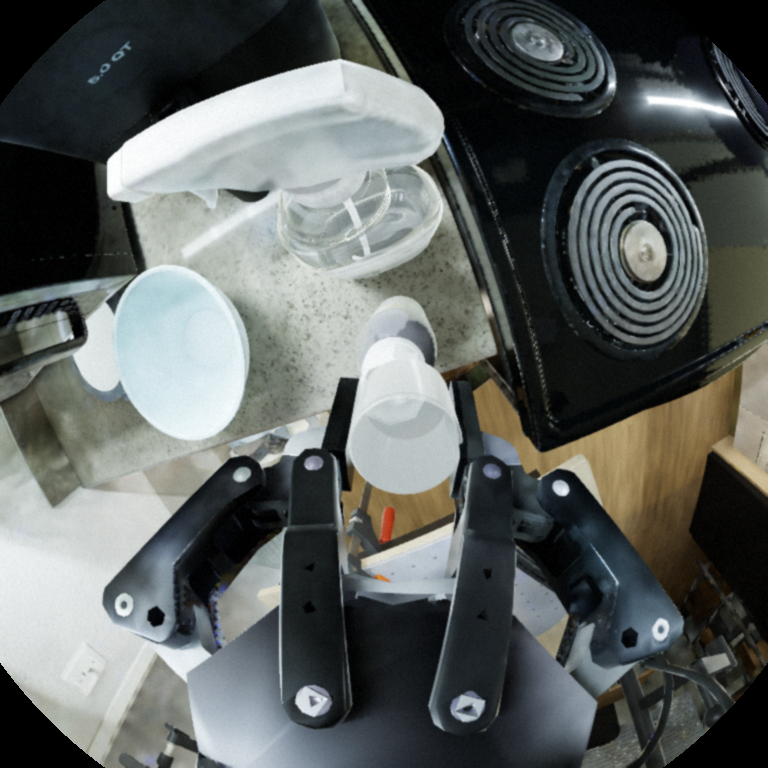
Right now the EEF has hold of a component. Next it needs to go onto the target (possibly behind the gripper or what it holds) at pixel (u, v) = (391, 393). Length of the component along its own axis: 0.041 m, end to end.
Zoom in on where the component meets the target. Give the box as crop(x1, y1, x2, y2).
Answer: crop(310, 340, 490, 520)
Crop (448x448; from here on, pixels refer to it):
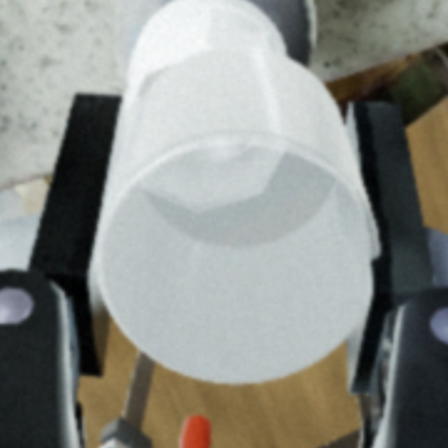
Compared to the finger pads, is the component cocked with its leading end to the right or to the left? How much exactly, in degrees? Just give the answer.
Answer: 0°
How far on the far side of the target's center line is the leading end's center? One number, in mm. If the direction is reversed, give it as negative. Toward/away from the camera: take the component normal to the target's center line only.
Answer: 1.5
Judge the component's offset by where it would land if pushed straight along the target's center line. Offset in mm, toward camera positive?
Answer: -1.5 mm
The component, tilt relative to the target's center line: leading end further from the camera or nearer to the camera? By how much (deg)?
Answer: 3° further
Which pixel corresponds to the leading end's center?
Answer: [237, 154]
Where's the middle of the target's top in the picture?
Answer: [202, 132]
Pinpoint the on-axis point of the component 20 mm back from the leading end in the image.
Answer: [236, 201]
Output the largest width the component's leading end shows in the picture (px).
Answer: 219
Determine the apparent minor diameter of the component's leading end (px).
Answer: 206
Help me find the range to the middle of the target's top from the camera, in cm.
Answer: 13.6 cm
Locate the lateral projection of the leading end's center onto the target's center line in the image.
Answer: [201, 142]
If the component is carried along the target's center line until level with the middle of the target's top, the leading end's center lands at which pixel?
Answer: [237, 143]
